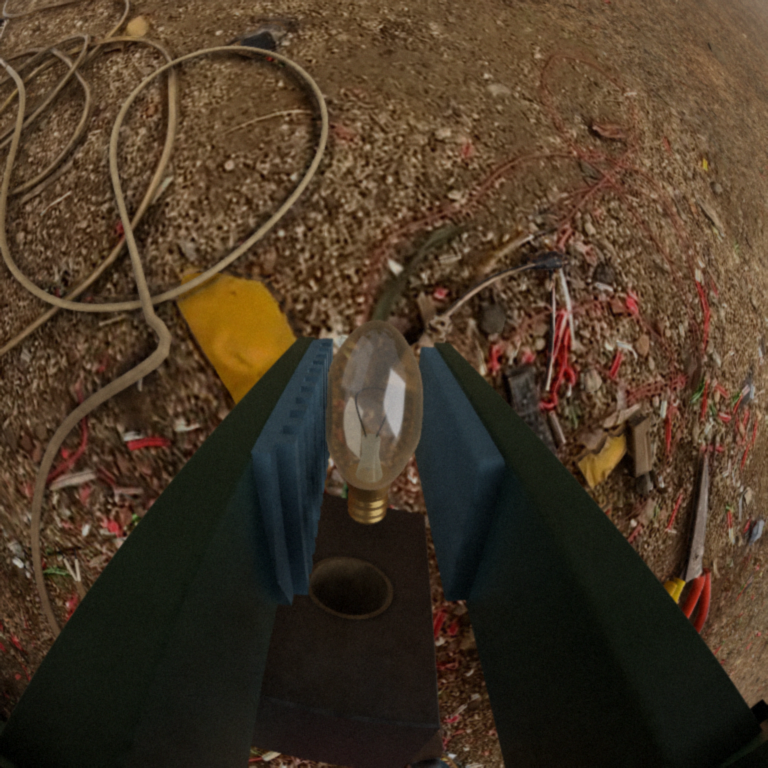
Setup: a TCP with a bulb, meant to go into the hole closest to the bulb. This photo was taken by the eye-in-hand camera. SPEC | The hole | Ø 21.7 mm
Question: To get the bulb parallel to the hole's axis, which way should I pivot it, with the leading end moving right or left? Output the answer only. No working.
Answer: Left

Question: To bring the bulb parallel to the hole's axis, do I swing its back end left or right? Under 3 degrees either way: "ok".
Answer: Right

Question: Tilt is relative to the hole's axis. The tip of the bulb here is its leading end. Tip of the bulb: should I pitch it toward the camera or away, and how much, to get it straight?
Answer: Toward, 8.3°

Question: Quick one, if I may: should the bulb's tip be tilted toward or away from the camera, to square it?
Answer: Toward

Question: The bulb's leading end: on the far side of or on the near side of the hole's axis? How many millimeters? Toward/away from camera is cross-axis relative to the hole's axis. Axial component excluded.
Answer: 0.2 mm to the near side

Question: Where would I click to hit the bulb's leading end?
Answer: [366, 519]

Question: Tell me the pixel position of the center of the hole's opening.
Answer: [349, 585]

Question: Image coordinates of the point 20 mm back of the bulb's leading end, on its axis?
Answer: [370, 450]

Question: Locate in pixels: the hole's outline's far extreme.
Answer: [356, 561]

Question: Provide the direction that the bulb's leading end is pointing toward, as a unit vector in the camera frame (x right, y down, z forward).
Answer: [-0.07, 0.92, 0.37]

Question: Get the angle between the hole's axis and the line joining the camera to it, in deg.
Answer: 44.9

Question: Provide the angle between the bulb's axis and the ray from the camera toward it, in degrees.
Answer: 47.4

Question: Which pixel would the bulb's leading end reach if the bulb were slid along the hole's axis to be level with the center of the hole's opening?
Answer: [349, 586]
